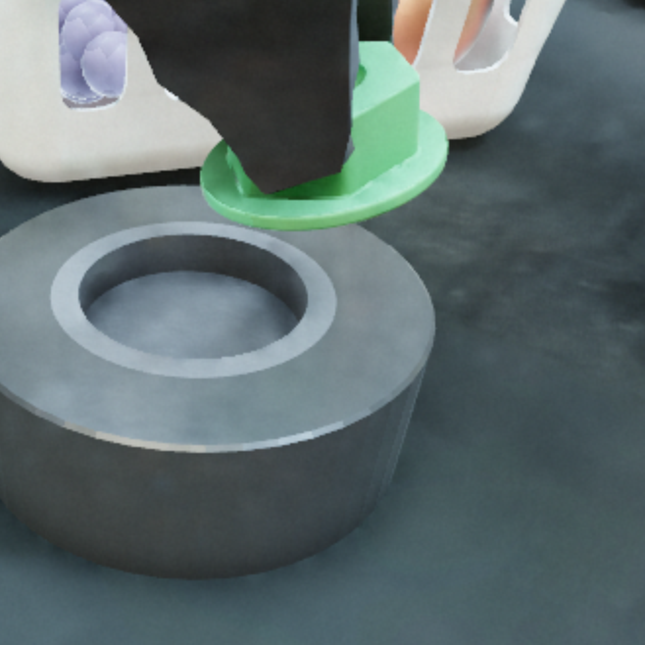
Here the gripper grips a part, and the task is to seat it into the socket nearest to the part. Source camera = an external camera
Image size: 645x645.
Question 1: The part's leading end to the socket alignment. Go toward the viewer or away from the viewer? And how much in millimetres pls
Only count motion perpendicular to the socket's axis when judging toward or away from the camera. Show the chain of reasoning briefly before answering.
Leading end at (319, 168), socket at (192, 290)
Gap along the axis ≈ 22.1 mm
Pushed straight in, it lands at (298, 300)
Its miss has a component of 1.9 px toward the viewer
Scale that way ≈ 3.31 px/mm
Offset = 1.9 / 3.31 = 0.6 mm
=> away, 0.6 mm

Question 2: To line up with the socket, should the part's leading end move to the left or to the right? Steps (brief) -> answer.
Leading end at (319, 168), socket at (192, 290)
Gap along the axis ≈ 22.1 mm
Pushed straight in, it lands at (298, 300)
Its miss has a component of 106.7 px to the right
Scale that way ≈ 6.11 px/mm
Offset = 106.7 / 6.11 = 17.5 mm
=> left

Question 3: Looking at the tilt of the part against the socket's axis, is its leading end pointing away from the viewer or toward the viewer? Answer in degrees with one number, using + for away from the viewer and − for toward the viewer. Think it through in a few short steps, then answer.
If it were straight, the part would be seen about 66° from end-on
It's seen about 63° from end-on
Its rear end leans 66 - 63 = 3° toward the viewer, so its leading end points away from the viewer
=> +3

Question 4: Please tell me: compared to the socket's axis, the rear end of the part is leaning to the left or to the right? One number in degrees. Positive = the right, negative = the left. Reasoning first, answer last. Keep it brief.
Leading end at (319, 168)
10 mm back along its center line: (316, 98)
If it were straight, that would be at (331, 96)
The difference has a component of 14.8 px to the left
At about 7.47 px/mm, that's 14.8 / 7.47 = 2.0 mm
Its rear end leans asin(2.0 / 10) = 12° that way, so its leading end points to the right
=> -12

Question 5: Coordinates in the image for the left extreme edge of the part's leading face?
(202, 183)

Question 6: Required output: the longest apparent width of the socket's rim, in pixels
229 px

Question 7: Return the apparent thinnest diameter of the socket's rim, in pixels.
124 px

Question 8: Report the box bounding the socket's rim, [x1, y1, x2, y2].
[78, 234, 307, 358]

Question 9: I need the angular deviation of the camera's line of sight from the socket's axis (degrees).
58°
